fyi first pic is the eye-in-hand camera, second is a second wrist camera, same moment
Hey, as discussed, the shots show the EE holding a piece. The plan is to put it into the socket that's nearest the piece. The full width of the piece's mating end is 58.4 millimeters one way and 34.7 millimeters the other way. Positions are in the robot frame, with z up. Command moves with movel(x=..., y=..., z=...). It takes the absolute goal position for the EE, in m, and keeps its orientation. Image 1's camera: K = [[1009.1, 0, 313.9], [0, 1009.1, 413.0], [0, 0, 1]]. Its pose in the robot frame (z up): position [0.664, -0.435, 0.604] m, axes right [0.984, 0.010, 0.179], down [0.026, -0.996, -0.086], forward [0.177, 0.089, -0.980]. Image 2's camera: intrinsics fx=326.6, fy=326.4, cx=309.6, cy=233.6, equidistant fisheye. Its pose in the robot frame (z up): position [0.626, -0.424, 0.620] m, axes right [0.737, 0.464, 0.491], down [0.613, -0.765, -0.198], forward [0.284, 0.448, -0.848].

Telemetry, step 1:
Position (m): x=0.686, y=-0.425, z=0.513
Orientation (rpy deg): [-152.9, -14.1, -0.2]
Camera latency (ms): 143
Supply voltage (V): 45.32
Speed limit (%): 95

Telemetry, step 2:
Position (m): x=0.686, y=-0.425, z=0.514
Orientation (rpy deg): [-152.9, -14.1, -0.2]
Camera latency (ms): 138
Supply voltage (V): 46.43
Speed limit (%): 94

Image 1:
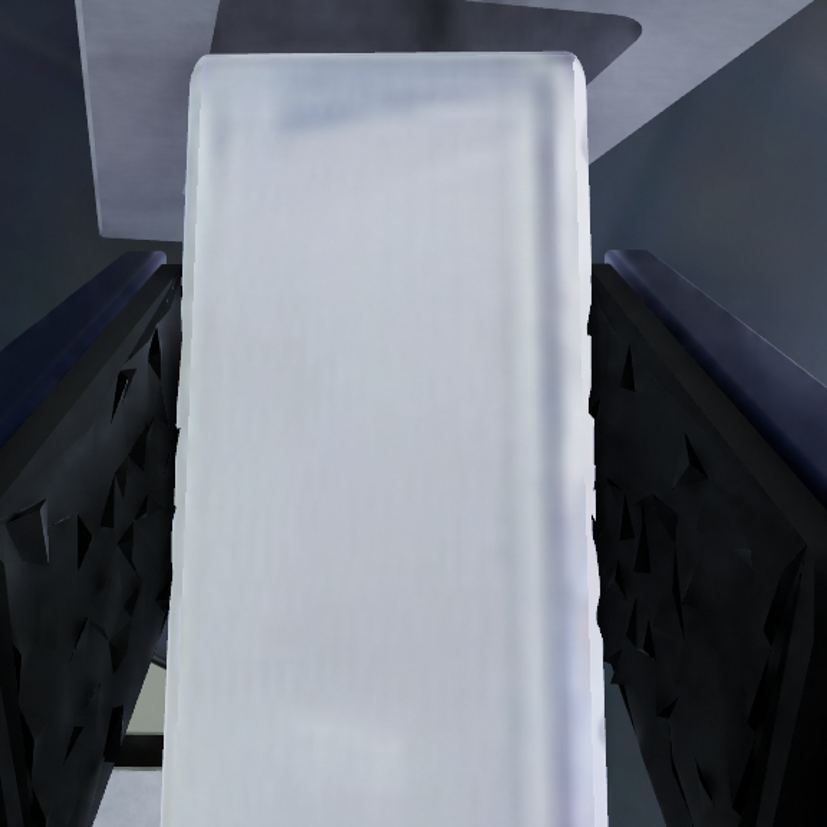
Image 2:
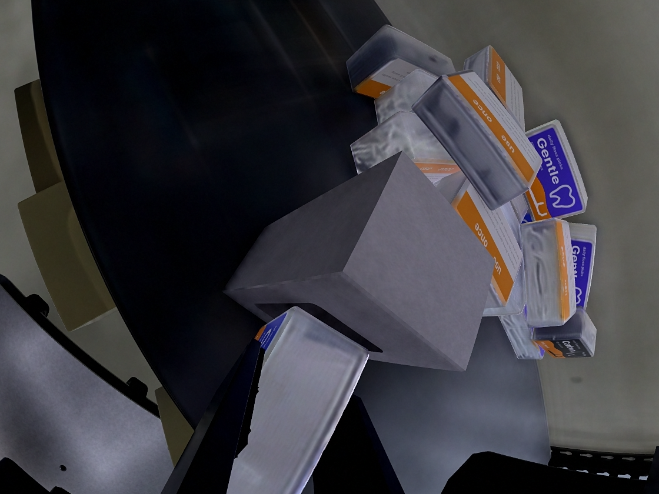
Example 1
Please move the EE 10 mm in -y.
movel(x=0.686, y=-0.435, z=0.514)
